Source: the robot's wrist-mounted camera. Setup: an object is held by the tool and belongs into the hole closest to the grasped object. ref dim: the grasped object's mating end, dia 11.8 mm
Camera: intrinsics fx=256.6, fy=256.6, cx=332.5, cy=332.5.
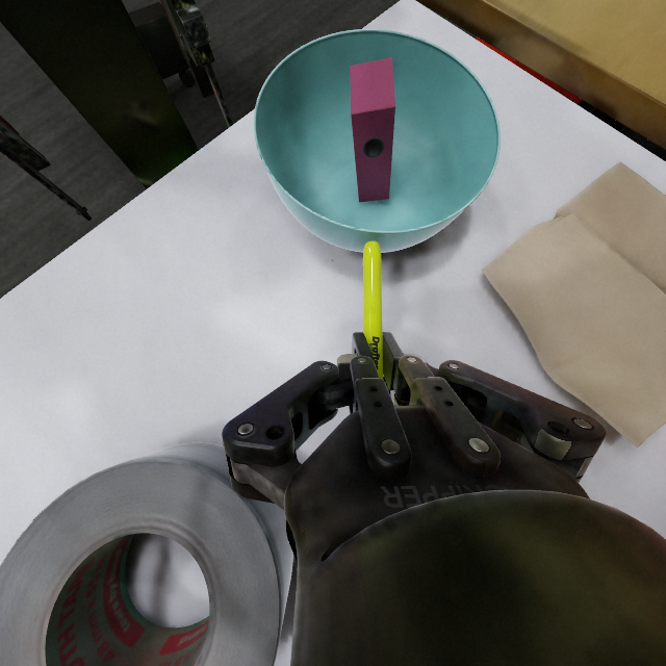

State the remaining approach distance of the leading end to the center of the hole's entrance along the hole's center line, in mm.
76 mm
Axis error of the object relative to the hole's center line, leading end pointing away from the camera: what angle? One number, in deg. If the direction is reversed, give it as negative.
-10
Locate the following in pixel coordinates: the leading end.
(371, 243)
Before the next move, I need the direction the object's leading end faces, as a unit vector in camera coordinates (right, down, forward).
[-0.01, -1.00, 0.05]
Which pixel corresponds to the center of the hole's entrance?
(373, 148)
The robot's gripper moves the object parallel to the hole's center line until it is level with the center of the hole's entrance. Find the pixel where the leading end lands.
(368, 148)
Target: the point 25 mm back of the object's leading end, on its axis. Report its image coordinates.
(372, 280)
